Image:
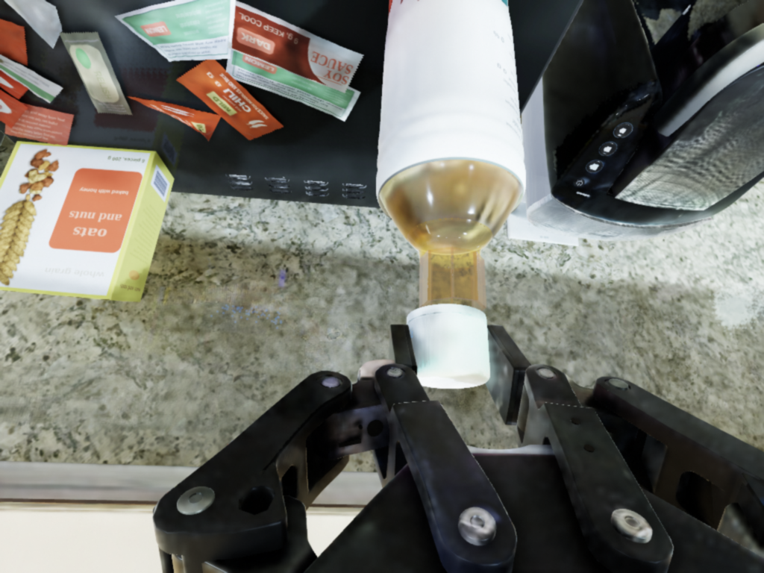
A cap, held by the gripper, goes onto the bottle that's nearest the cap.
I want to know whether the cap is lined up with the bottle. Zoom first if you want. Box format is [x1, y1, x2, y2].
[400, 290, 530, 420]
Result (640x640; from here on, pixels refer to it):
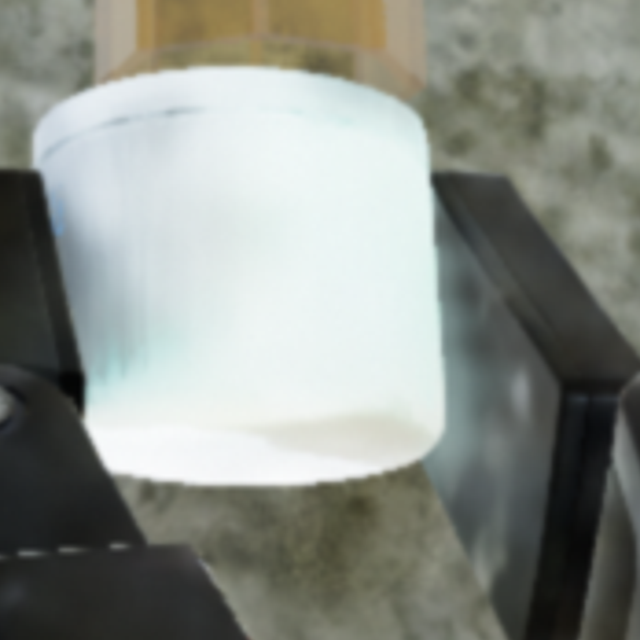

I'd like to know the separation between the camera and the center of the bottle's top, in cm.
17.0 cm

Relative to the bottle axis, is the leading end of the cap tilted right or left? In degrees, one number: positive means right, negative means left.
0

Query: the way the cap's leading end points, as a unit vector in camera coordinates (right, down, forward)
[0.06, -0.89, 0.45]

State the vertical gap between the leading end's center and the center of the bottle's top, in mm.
4.6 mm

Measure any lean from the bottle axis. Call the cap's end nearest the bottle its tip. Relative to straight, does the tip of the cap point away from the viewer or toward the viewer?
away

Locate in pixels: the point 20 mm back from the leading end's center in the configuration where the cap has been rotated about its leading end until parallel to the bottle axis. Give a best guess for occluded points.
(230, 389)

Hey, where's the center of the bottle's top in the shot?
(258, 88)

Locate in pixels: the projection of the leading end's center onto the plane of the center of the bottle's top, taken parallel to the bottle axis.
(225, 88)

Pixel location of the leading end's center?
(226, 142)
